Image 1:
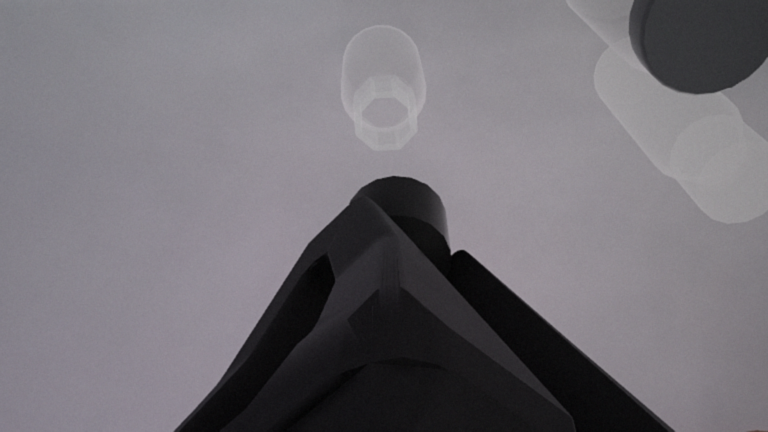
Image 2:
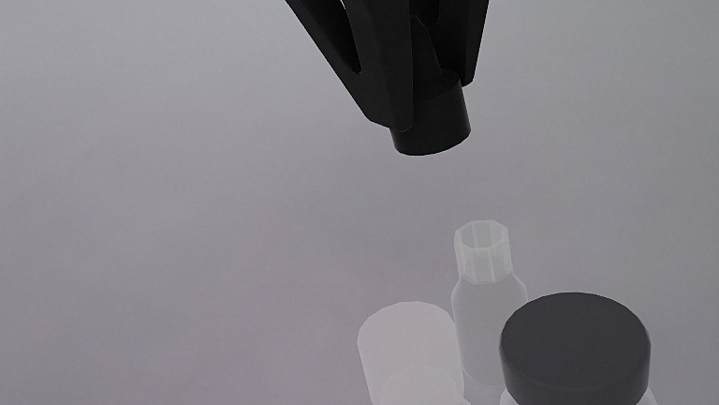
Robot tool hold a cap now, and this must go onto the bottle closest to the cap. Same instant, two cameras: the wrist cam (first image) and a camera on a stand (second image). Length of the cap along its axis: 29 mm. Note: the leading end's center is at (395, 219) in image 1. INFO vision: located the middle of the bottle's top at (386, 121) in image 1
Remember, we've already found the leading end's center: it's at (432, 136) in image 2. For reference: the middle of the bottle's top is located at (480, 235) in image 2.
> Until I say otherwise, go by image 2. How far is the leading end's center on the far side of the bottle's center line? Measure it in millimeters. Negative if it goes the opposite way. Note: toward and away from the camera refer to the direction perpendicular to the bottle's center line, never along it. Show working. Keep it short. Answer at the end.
Image 2: leading end at (432, 136), bottle at (480, 235)
Image 1: leading end at (395, 219), bottle at (386, 121)
Let g be the gap along the axis, d the offset away from image 2's camera, and s the offset to the right in image 2
s ≈ -8.1 mm
In image 2 it looks 24.1 mm out along the axis: 0.82 g + 0.57 d + 0.01 s = 24.1
In image 1 it looks 0.5 mm across the axis (right is positive): -0.99 d - 0.13 s = 0.5
Solving: g = 29.1 mm, d = 0.6 mm
Answer: 0.6
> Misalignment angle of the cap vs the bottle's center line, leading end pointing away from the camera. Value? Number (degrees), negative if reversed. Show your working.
If it were straight, the cap would be seen about 63° from end-on
It's seen about 65° from end-on
Its back end leans 65 - 63 = 2° away from the camera, so its leading end points toward the camera
Answer: -2
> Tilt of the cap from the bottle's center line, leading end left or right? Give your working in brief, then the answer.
Leading end at (432, 136)
10 mm back along its center line: (422, 98)
If it were straight, that would be at (426, 98)
The difference has a component of 4.2 px left
At about 4.4 px/mm, that's 4.2 / 4.4 = 1.0 mm
Its back end leans asin(1.0 / 10) = 6° that way, so its leading end points right
Answer: right
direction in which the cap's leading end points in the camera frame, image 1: [-0.01, -0.54, 0.84]
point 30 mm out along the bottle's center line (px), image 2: (466, 129)
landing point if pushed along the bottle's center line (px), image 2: (448, 238)
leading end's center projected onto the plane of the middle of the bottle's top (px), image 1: (391, 157)
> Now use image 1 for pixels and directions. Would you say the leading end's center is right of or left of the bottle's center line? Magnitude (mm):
right, 0.5 mm
